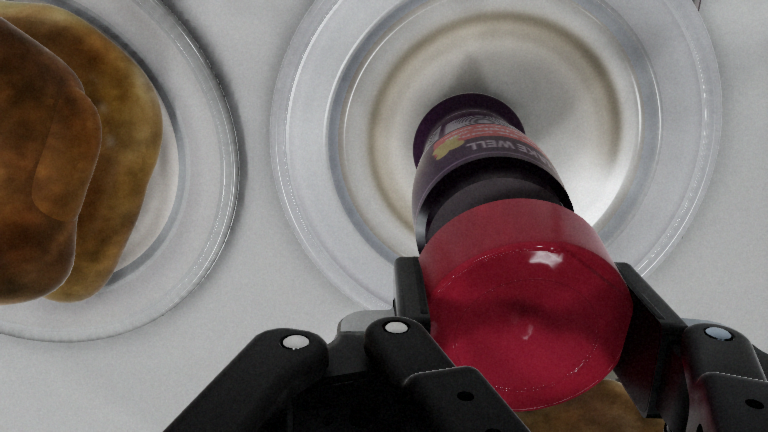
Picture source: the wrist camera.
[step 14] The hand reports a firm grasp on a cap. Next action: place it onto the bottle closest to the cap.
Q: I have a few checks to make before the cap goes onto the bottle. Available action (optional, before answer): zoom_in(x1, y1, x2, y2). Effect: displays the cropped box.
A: zoom_in(320, 150, 600, 430)
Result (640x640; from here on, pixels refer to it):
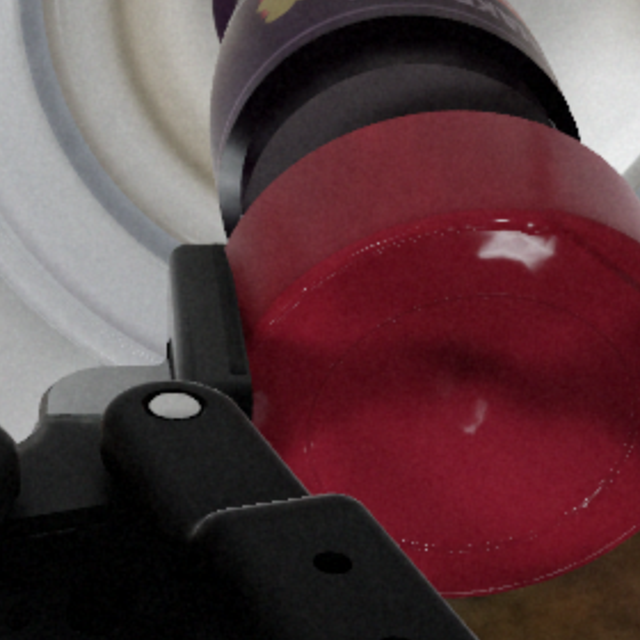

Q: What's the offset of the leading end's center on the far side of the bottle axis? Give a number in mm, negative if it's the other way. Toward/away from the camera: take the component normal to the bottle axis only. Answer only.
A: 0.2

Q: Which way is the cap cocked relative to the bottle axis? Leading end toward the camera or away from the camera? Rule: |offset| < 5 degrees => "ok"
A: toward

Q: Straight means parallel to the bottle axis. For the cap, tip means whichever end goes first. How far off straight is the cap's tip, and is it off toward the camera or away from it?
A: 9.1°, toward the camera

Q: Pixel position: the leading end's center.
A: (433, 304)

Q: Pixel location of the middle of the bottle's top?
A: (412, 225)

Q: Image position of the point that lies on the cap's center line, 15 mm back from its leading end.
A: (459, 391)

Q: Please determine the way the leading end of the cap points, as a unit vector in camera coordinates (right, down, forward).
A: [-0.01, -0.50, 0.87]

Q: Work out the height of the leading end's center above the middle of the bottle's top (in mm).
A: 20.9

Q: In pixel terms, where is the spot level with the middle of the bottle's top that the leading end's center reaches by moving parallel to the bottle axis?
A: (409, 227)
